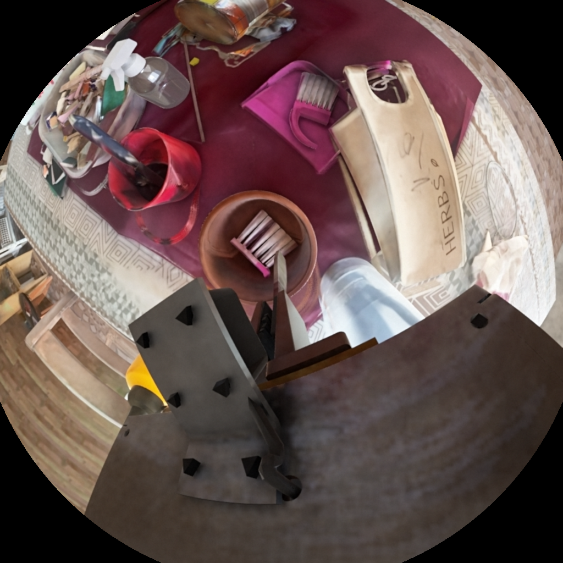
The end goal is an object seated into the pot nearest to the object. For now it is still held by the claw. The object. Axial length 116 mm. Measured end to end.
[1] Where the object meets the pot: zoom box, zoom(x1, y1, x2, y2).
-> zoom(140, 100, 400, 360)
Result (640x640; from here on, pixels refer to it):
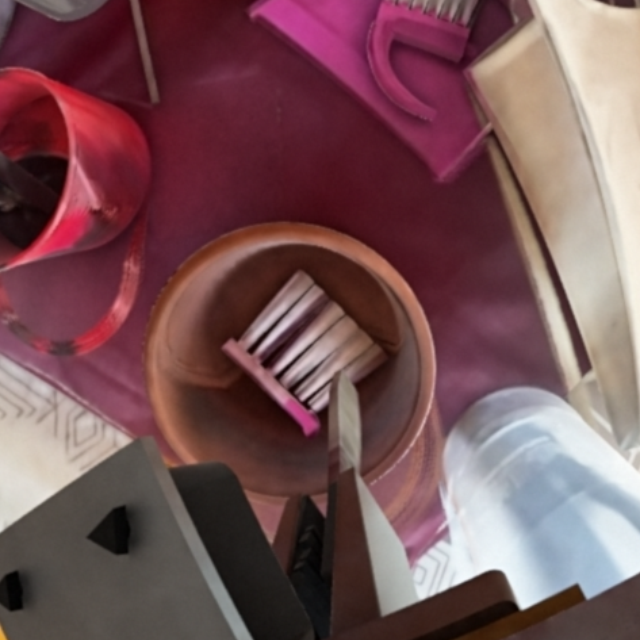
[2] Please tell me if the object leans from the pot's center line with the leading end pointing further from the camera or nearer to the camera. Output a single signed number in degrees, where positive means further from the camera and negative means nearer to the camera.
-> -3
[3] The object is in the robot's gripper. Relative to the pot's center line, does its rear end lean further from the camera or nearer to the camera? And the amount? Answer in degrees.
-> 3 deg further
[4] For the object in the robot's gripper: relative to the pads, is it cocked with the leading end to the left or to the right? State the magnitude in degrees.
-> 2 deg right
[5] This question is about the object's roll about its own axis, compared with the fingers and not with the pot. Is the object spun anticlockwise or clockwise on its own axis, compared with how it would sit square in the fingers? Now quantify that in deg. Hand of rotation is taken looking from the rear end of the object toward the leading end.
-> 1 deg anticlockwise
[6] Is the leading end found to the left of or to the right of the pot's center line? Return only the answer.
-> right
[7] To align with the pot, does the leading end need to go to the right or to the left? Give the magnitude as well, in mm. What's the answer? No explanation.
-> 25.6 mm left
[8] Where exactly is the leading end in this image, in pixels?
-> (346, 382)
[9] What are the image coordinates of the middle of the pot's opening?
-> (282, 376)
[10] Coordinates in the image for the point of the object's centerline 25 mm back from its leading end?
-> (345, 407)
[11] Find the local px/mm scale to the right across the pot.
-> 2.4
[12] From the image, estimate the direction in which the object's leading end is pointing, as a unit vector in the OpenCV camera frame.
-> [0.00, -0.47, 0.88]
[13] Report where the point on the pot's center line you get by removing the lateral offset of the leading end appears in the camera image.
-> (280, 380)
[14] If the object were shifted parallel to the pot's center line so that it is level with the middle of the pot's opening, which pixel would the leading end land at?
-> (346, 378)
